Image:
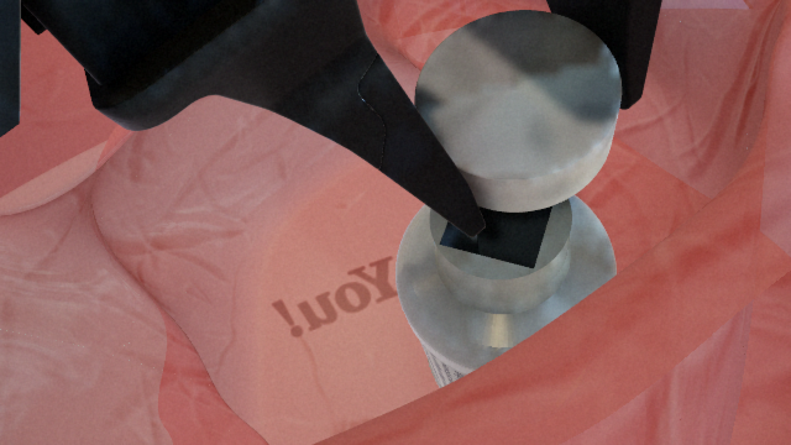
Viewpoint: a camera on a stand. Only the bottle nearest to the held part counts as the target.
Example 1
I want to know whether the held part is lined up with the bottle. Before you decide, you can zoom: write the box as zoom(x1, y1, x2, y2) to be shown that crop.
zoom(330, 10, 660, 340)
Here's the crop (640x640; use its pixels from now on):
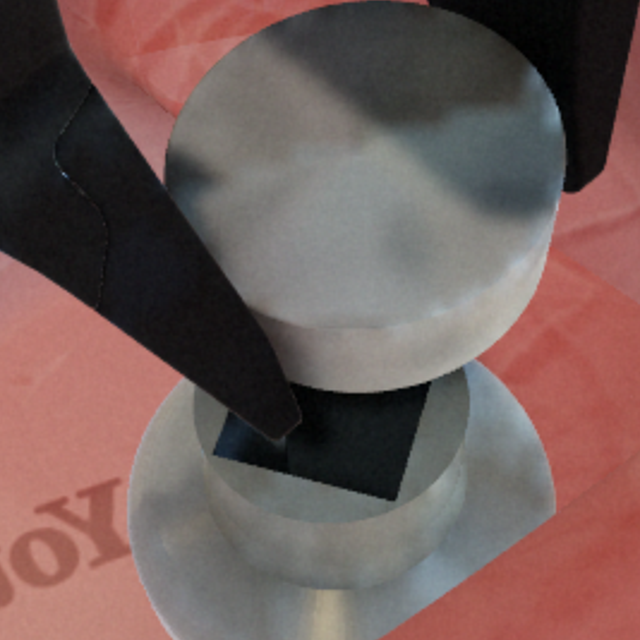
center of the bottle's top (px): (328, 397)
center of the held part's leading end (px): (360, 229)
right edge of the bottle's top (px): (470, 393)
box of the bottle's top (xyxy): [194, 286, 469, 521]
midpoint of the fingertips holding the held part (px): (421, 278)
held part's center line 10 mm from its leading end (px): (358, 178)
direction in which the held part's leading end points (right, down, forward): [0.21, 0.39, 0.90]
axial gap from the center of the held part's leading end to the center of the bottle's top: 11.8 mm
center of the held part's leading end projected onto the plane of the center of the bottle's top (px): (361, 291)
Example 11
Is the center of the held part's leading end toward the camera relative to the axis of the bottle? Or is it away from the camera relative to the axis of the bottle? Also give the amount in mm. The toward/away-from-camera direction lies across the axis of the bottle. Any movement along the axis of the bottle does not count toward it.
away, 14.6 mm
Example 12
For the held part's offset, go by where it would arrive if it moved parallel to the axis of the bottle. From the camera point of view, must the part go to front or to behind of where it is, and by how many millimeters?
To front, 14.6 mm
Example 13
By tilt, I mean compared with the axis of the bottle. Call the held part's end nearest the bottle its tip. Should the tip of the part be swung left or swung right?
It should be swung left.
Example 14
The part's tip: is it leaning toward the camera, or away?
away
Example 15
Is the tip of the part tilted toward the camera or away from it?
away
